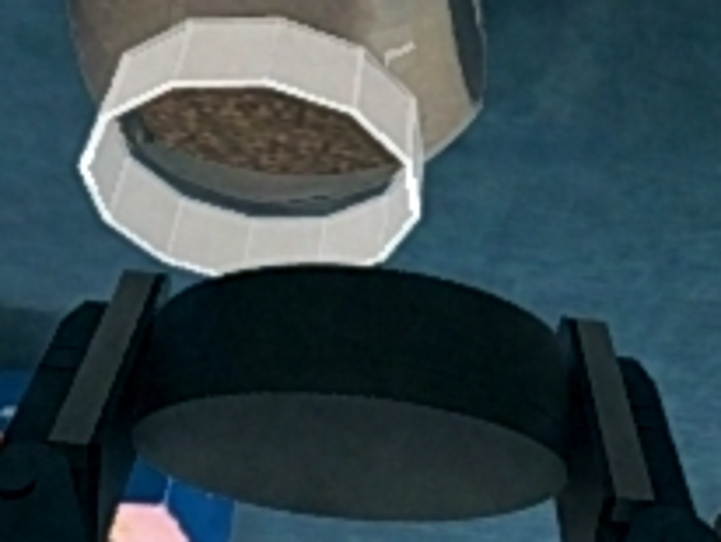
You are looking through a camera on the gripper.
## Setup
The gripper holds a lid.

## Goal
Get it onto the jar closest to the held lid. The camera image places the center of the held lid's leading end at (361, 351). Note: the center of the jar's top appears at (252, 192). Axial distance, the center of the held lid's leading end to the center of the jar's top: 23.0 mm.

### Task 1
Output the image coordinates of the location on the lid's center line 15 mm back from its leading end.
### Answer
(350, 453)
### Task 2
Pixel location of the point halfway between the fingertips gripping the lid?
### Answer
(361, 344)
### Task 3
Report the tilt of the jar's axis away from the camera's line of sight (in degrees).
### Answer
55°
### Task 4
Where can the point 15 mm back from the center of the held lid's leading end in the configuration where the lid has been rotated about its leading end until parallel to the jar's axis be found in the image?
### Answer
(351, 448)
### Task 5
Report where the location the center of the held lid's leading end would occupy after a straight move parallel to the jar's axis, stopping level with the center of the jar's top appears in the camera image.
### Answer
(372, 227)
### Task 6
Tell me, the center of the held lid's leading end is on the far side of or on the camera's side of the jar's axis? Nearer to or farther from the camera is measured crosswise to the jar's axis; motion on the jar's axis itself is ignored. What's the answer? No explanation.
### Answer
Far side
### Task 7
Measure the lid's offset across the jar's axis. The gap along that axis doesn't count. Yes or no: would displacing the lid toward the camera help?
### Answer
Yes
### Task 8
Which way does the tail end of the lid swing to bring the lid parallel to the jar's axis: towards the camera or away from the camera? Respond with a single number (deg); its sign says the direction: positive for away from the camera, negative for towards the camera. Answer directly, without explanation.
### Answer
-8
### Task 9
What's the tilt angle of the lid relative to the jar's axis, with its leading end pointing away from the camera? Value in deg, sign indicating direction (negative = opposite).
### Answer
-8
